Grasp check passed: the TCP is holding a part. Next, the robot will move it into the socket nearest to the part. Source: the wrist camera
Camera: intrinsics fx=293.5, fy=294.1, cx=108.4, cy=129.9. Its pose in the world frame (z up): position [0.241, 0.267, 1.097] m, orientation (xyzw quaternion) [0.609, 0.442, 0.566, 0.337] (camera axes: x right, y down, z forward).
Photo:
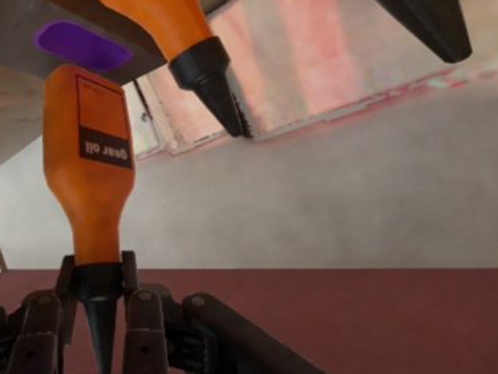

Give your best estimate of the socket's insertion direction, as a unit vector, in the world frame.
[0.14, 0.37, -0.92]
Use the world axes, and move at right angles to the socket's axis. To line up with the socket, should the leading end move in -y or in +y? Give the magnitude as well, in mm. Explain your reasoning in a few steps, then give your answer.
Move right ≈ -0.3 mm, along [0.05, 0.92, 0.38]
Move away from the camera ≈ -24.5 mm, along [0.99, -0.09, 0.11]
y: -0.3 × 0.92 + -24.5 × -0.09 = 1.9 mm
Final answer: 1.9 mm +y
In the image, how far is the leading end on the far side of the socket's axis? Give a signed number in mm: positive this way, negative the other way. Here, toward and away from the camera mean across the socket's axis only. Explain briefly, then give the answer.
Leading end at (85, 85), socket at (85, 49)
Gap along the axis ≈ 13.2 mm
Pushed straight in, it lands at (85, 68)
Its miss has a component of 18.9 px away from the camera
Scale that way ≈ 0.77 px/mm
Offset = 18.9 / 0.77 = 24.5 mm
Final answer: 24.5
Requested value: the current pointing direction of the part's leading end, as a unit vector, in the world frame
[0.36, 0.29, -0.89]
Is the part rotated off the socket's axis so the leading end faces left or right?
Left
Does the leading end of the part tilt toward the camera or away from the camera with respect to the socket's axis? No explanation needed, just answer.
Away
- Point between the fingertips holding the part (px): (100, 270)
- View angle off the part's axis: 51 deg
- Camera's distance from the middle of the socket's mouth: 19.4 cm
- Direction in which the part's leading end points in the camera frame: [-0.09, -0.86, 0.50]
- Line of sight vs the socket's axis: 58 deg
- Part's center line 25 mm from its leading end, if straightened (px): (86, 118)
